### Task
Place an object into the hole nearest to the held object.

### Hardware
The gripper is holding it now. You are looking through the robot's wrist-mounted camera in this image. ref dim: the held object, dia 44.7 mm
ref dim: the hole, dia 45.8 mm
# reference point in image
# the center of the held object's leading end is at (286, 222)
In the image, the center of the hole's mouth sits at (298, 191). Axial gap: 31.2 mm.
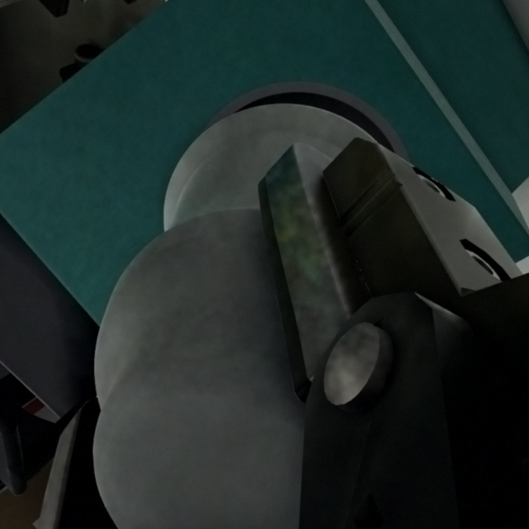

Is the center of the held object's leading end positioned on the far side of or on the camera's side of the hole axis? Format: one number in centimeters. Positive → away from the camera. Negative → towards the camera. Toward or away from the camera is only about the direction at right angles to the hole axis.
-0.6

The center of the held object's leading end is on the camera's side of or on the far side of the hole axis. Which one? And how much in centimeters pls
camera's side, 0.6 cm

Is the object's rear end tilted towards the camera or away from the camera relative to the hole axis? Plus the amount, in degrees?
towards, 3 degrees

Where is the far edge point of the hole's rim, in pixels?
(279, 280)

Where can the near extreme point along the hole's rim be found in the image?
(319, 94)

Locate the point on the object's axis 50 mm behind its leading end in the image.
(252, 375)

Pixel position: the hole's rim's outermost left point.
(199, 170)

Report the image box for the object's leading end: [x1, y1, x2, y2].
[166, 102, 410, 331]

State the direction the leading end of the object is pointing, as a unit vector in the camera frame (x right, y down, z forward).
[0.13, -0.30, 0.95]

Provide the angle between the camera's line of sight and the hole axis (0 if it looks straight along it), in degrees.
22 degrees

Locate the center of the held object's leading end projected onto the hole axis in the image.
(285, 254)

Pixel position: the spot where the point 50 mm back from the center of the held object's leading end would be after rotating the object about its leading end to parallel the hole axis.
(248, 392)

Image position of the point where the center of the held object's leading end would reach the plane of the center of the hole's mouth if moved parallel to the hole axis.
(299, 164)
